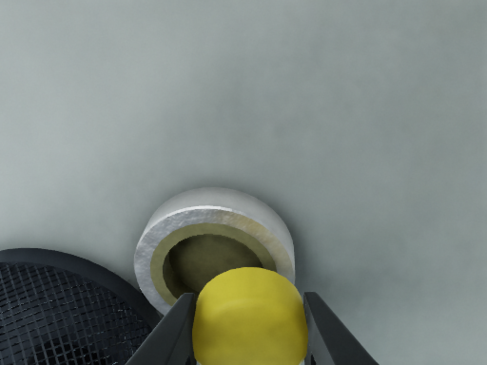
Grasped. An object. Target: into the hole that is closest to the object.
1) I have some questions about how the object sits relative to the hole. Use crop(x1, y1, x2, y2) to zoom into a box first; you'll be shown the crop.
crop(70, 75, 360, 365)
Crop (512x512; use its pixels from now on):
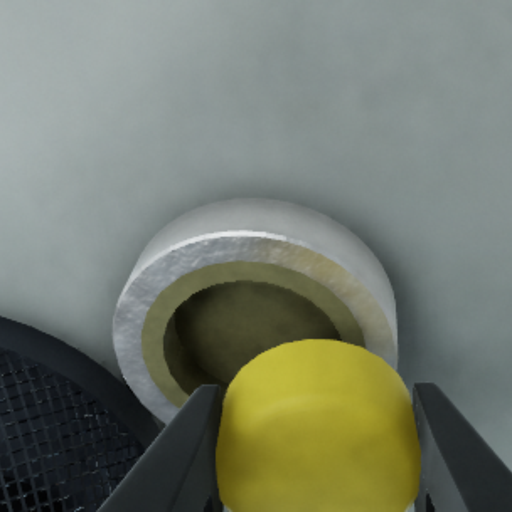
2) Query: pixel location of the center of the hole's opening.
(253, 355)
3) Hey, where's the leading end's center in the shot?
(317, 419)
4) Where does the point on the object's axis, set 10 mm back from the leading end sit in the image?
(318, 468)
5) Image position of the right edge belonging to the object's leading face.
(411, 429)
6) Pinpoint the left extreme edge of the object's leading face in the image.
(221, 408)
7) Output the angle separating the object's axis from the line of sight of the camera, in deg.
41
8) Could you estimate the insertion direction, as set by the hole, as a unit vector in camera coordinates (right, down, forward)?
[0.08, -0.47, 0.88]
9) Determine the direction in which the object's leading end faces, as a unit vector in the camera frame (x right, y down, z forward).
[0.00, -0.39, 0.92]
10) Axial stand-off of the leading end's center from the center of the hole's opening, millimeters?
11.4 mm
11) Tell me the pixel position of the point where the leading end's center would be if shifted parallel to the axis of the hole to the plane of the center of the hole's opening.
(321, 367)
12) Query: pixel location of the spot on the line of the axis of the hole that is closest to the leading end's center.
(242, 406)
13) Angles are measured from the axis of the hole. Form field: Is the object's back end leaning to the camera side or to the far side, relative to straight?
The back end leans 5° to the camera side.
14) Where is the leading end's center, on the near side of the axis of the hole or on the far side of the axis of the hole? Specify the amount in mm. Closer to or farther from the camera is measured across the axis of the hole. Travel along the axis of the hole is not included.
0.4 mm to the far side
